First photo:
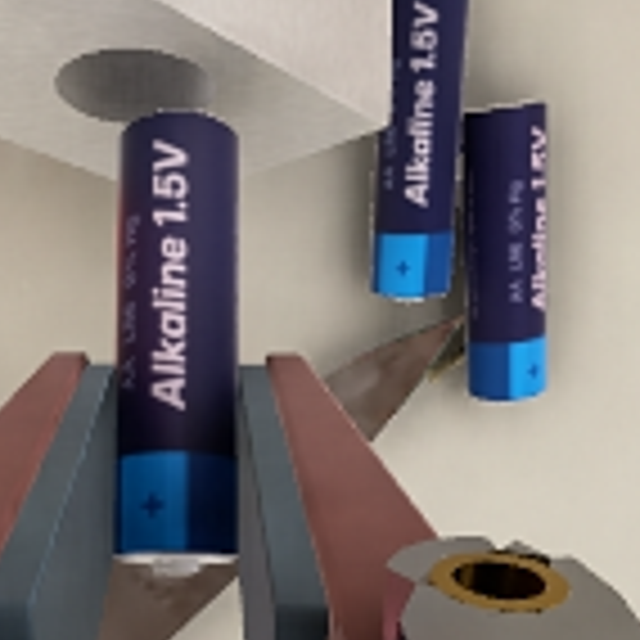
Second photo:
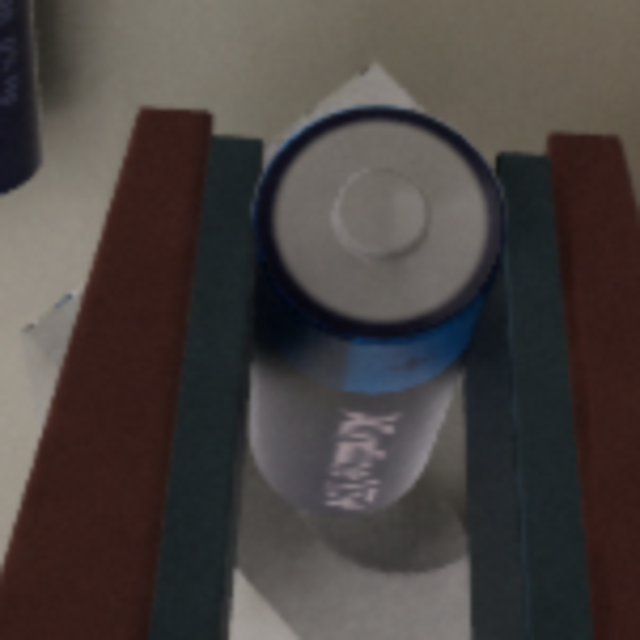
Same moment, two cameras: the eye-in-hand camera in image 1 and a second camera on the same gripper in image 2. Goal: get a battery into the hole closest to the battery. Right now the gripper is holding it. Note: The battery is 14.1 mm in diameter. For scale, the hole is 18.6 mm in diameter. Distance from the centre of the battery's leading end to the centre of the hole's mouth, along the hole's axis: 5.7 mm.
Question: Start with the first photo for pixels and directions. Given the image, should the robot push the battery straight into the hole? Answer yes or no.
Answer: No. Tilt the battery's tail end 5.6 deg away from the viewer, pivoting on its leading end. Shift the battery 5.2 mm to the left. Then push it straight in.
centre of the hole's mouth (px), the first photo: (135, 89)
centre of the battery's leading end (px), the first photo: (178, 140)
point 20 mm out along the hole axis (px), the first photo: (130, 261)
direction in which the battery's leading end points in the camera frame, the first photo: [0.01, -0.99, 0.12]
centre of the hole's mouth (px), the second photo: (400, 457)
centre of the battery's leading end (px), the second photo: (340, 427)
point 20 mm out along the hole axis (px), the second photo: (428, 369)
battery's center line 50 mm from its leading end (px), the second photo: (382, 211)
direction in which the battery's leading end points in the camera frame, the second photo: [-0.07, 0.38, 0.92]
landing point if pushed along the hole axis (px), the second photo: (335, 450)
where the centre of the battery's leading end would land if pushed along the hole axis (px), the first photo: (180, 91)
